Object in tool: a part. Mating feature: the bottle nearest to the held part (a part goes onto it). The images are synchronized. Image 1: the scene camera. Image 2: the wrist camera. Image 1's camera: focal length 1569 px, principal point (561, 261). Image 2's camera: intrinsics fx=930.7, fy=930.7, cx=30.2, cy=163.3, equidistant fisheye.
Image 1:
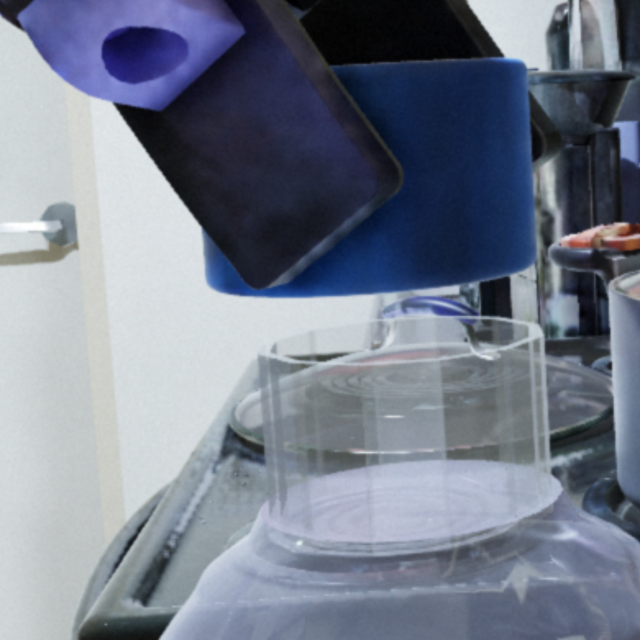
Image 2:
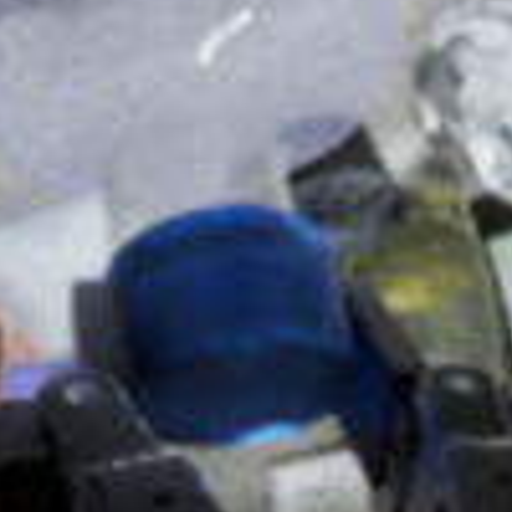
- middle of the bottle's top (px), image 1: (401, 338)
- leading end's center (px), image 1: (373, 277)
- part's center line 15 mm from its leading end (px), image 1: (366, 159)
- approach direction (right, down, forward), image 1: [0.05, 0.99, 0.12]
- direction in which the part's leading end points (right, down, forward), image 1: [0.05, 0.99, 0.11]
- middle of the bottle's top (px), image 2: (202, 246)
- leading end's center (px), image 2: (217, 269)
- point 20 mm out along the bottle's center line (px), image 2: (214, 341)
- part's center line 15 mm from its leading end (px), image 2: (227, 343)
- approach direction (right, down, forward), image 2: [-0.01, -0.79, 0.62]
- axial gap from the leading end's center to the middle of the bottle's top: 8 mm
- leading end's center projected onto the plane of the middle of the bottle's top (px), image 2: (212, 234)
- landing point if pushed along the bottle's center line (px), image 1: (377, 336)
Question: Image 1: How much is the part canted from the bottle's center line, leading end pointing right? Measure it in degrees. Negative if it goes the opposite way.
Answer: 0
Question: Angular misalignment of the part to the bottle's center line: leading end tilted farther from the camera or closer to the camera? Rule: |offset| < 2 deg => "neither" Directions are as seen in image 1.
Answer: neither
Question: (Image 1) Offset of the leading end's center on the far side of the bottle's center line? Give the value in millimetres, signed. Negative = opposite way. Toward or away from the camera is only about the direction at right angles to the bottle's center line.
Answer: +3
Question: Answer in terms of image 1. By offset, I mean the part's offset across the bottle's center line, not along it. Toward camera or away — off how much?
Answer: 3 mm away from the camera.
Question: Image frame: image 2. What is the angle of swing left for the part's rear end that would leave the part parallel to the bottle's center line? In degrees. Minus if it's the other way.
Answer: +1
